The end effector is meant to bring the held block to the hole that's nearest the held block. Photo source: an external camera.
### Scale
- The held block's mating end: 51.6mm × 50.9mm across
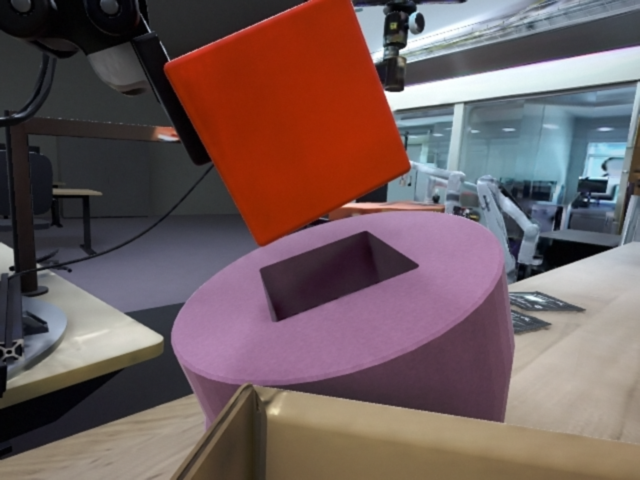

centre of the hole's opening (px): (328, 267)
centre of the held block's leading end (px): (319, 198)
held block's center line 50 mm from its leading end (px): (253, 57)
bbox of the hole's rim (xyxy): [258, 230, 421, 323]
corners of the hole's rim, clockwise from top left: (258, 268), (366, 230), (421, 266), (272, 323)
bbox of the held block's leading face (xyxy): [250, 164, 414, 250]
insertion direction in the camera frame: [0.27, 0.91, 0.32]
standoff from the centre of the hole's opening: 29.2 mm
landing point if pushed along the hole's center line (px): (340, 271)
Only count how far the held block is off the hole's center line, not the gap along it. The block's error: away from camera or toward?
Toward the camera.
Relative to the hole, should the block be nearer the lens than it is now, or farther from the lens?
Farther
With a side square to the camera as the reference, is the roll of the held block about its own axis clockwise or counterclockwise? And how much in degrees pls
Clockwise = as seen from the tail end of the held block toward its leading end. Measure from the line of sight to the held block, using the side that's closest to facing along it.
counterclockwise, 9°
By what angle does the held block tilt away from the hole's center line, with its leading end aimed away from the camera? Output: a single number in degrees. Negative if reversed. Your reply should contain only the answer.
-1
